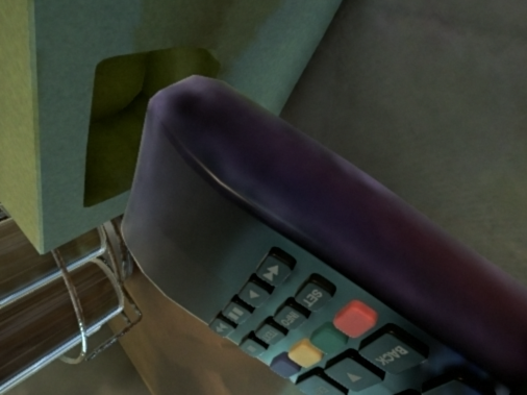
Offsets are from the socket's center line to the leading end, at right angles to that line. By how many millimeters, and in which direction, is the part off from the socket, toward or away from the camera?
4 mm toward the camera
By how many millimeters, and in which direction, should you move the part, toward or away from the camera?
4 mm away from the camera
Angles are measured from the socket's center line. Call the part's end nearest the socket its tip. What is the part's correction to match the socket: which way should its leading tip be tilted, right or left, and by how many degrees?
Right, 13 degrees
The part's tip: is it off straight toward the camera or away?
Toward, by 9°.
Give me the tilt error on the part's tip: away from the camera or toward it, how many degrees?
Toward the camera, 9°
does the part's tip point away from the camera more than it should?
no
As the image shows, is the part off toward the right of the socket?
No
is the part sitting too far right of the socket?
no
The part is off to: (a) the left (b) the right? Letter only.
a
